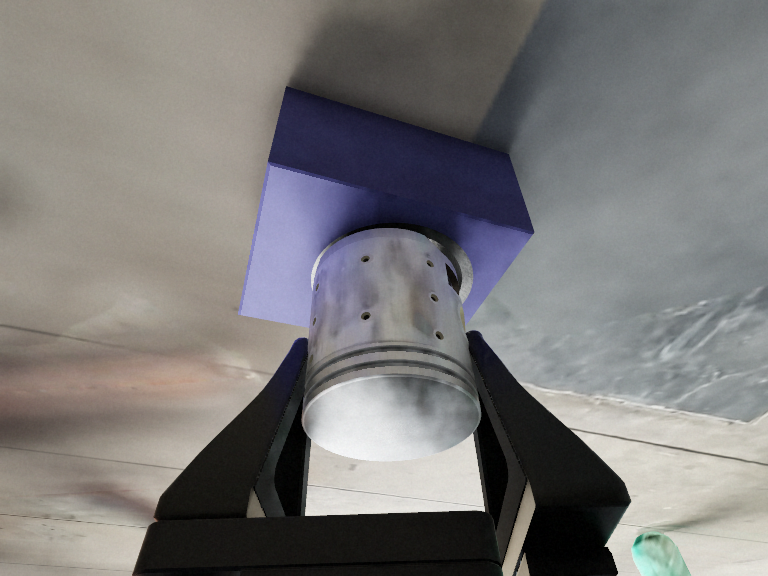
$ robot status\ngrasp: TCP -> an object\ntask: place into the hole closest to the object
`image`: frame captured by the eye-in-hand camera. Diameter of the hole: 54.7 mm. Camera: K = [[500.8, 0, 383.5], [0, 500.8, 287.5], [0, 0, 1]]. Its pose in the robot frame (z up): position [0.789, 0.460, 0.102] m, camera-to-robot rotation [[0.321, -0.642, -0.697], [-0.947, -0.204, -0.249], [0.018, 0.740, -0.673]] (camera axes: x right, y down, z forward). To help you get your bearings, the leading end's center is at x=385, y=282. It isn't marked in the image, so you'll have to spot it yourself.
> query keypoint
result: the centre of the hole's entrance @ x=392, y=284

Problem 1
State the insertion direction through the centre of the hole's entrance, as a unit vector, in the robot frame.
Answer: [0.00, 0.00, -1.00]

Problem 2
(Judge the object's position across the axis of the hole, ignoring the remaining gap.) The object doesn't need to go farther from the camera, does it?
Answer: Yes, it does.

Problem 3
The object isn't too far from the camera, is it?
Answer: No, it isn't.

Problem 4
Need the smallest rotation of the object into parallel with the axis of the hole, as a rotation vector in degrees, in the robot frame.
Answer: [-1, 0, 0]

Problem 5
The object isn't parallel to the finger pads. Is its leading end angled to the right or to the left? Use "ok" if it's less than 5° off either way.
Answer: ok

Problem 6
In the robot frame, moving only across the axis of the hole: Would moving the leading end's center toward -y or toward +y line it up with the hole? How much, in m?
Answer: -y, 0.0044 m
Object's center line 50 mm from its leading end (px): x=390, y=398
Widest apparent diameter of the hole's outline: 140 px
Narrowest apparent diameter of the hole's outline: 95 px
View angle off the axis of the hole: 47°
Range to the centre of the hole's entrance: 19.7 cm
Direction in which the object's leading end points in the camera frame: [-0.03, -0.74, 0.68]
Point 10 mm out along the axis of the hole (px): x=392, y=304
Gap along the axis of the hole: 0.0038 m
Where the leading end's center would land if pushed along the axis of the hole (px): x=385, y=275
